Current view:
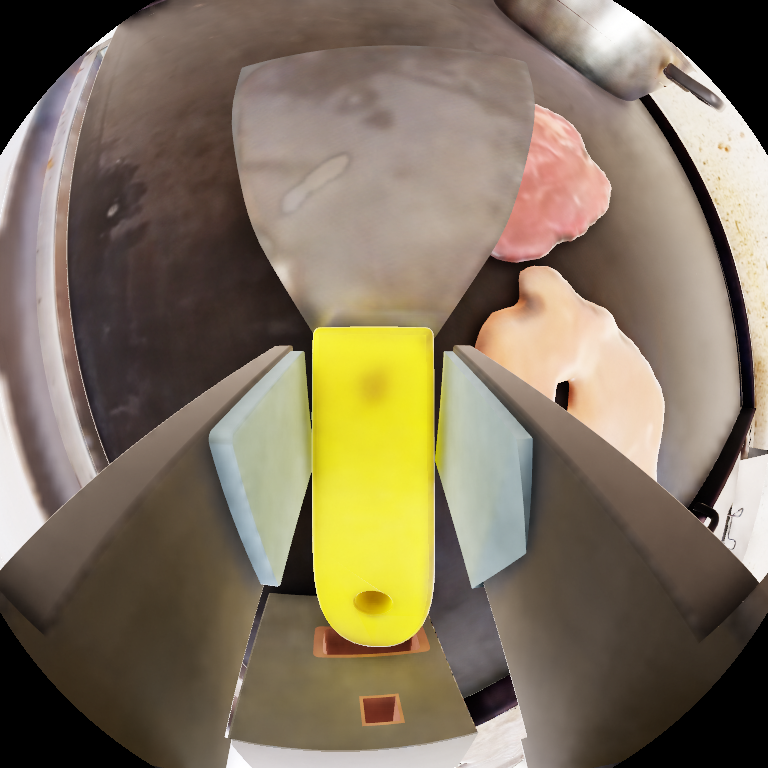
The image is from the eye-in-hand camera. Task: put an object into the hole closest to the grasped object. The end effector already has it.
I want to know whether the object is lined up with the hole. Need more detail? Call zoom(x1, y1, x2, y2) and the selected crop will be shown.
zoom(130, 280, 580, 730)
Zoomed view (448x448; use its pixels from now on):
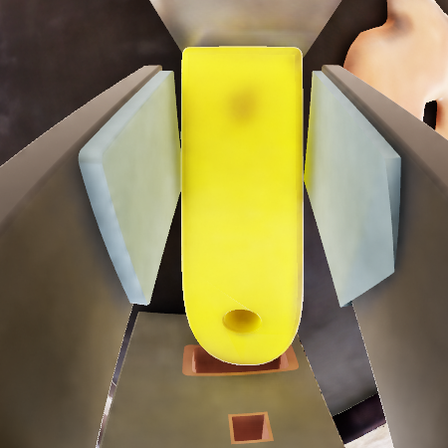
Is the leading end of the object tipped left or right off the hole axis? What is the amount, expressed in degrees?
1.0° right
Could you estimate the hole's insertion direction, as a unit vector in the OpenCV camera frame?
[-0.02, 1.00, 0.01]
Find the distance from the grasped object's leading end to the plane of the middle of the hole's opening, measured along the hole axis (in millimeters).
4.4
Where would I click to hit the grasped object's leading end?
(244, 353)
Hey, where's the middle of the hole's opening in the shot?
(239, 359)
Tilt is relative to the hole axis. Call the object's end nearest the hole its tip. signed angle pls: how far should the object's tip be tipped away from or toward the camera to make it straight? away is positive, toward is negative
-6.8°
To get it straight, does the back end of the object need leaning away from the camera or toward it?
Away from the camera
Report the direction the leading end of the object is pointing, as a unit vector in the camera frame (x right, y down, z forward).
[-0.01, 0.99, 0.13]
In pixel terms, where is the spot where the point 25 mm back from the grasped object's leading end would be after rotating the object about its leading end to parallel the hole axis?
(245, 302)
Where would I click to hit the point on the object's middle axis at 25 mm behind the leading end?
(244, 308)
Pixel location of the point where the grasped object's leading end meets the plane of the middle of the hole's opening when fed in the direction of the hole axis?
(244, 360)
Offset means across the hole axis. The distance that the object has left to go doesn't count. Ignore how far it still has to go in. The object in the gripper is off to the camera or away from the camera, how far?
To the camera, 0.9 mm.
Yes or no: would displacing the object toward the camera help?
No
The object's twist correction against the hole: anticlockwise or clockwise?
The twist correction is anticlockwise.
